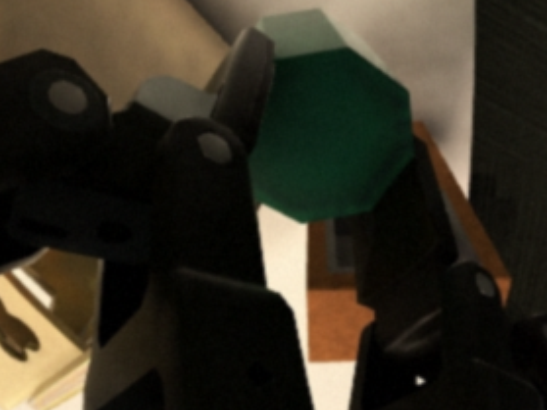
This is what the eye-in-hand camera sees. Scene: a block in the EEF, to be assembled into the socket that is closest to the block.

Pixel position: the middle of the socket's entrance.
[394, 225]
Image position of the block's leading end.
[323, 173]
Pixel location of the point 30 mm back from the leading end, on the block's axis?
[307, 60]
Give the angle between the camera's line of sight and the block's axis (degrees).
59°
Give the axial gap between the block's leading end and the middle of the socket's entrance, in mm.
29 mm
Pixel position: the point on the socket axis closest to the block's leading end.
[401, 143]
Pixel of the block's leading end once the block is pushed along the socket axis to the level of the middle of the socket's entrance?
[322, 263]
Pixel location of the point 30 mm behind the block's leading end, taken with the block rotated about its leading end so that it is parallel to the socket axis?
[325, 57]
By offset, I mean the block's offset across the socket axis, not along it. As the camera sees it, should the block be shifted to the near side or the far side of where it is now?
the far side
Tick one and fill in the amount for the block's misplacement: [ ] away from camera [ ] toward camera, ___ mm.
Toward camera, 22 mm
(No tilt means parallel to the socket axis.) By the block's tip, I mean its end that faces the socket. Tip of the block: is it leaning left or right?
Right.
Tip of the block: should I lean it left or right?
Left.
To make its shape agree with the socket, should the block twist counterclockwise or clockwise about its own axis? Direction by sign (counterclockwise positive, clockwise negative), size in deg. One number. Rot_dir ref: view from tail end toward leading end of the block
-7
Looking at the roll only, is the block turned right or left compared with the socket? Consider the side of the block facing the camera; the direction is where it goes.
Right
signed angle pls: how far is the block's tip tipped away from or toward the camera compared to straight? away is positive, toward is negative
+5°
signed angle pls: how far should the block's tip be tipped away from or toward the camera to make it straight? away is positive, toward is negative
-5°
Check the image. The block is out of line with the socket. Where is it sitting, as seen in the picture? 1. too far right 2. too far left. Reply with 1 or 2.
2
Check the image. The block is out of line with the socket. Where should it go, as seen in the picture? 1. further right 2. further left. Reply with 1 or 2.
1
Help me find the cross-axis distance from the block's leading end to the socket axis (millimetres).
30 mm
